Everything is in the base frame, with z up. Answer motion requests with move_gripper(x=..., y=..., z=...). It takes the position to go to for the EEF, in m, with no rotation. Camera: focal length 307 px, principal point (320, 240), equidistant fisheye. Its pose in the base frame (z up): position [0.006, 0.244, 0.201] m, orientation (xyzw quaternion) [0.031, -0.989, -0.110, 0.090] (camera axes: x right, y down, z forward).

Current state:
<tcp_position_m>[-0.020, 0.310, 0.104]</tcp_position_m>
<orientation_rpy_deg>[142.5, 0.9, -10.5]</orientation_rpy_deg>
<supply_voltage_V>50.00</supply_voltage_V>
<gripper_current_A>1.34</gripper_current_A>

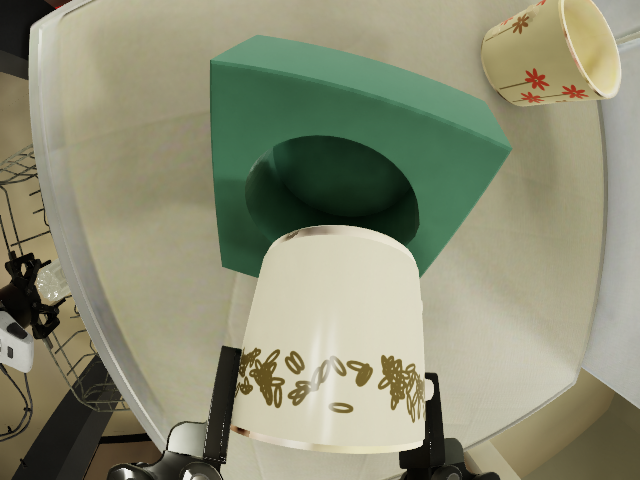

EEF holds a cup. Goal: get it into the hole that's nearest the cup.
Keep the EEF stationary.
move_gripper(x=-0.020, y=0.310, z=0.104)
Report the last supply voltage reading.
50.00 V
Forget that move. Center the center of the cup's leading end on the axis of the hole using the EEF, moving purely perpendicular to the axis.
move_gripper(x=-0.011, y=0.294, z=0.113)
